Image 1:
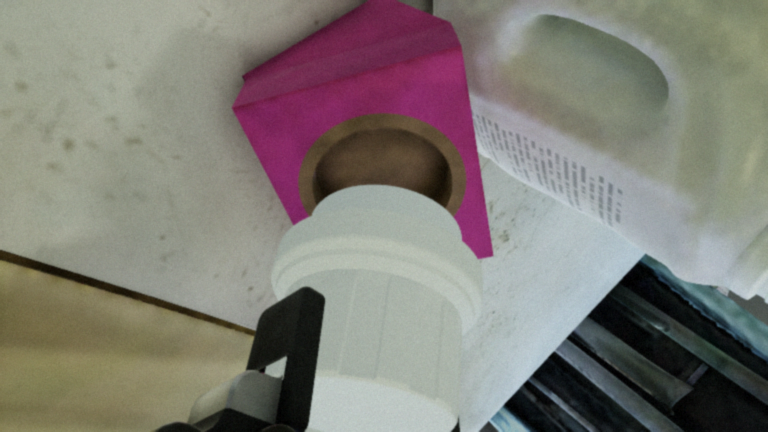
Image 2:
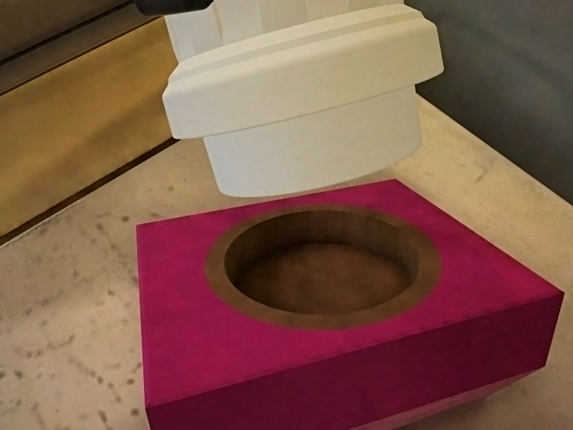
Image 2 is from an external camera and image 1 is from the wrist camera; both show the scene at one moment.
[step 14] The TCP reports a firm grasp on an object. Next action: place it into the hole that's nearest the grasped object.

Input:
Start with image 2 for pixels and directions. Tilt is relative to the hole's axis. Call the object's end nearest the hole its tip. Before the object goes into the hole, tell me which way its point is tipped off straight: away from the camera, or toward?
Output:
Toward
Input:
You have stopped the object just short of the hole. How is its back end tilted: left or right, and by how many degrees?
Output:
Left, 11°
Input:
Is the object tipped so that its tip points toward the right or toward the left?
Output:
Its tip points toward the right.
